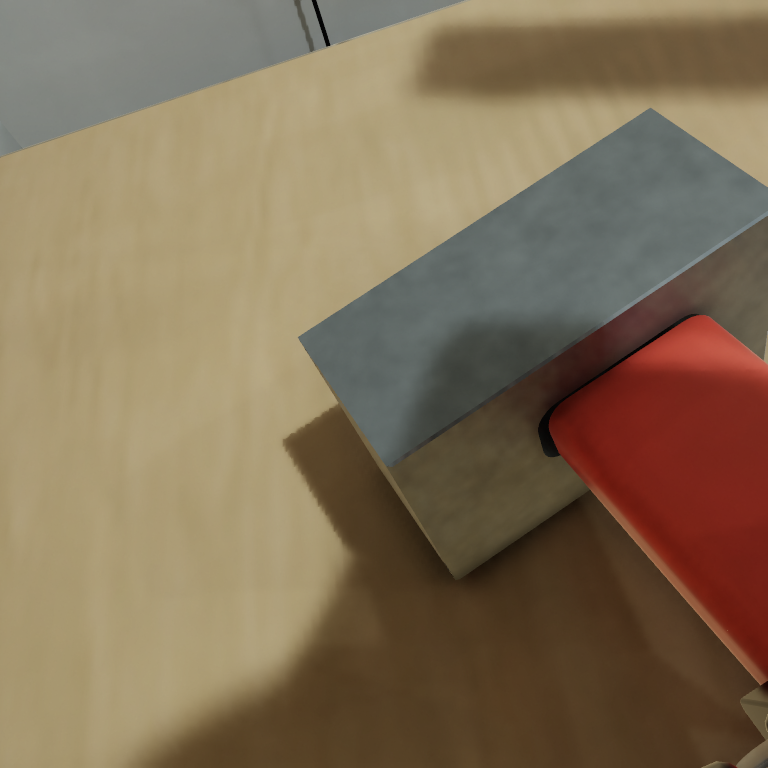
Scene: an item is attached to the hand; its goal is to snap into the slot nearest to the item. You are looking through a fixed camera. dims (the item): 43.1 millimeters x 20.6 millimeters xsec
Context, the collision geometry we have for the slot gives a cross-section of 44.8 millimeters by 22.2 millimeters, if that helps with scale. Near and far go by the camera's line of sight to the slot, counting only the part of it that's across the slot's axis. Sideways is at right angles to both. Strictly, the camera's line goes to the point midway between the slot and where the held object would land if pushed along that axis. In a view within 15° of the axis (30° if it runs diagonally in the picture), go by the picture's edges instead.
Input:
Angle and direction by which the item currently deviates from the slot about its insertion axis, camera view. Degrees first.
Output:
2.6° counterclockwise
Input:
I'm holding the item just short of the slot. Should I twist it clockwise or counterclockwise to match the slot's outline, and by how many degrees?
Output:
Clockwise, 2.6 degrees.
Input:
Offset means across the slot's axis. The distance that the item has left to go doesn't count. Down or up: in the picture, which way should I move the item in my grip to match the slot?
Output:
down
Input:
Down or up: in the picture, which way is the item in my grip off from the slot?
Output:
up
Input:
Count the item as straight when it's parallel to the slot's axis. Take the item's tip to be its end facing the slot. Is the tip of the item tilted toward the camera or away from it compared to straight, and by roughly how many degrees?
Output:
Away from the camera, 8.6°
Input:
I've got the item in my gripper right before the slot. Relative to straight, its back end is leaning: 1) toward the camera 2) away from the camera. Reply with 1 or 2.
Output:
1
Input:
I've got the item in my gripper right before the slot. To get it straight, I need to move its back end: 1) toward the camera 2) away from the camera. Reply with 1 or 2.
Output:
2
